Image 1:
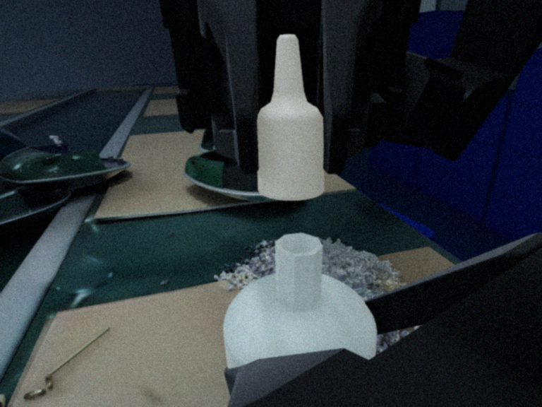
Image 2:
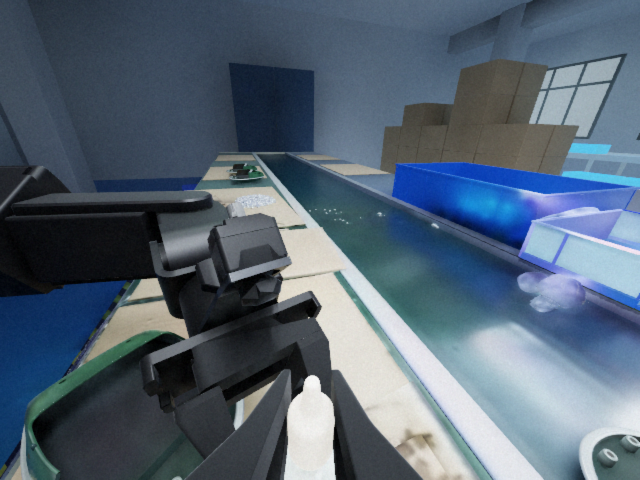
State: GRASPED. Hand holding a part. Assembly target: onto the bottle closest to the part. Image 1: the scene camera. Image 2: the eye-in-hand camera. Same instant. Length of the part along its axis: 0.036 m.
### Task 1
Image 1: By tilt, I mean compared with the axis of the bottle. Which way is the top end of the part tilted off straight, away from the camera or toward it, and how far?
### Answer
Away from the camera, 2 degrees
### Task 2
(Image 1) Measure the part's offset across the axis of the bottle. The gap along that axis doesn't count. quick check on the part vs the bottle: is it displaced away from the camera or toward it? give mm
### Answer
away from the camera, 2 mm
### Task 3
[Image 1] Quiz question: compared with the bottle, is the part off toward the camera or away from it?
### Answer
Away from it
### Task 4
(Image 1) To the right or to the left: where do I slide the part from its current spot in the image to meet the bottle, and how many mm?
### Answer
To the right, 2 mm
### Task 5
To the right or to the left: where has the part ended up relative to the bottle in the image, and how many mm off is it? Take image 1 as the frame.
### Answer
To the left, 2 mm
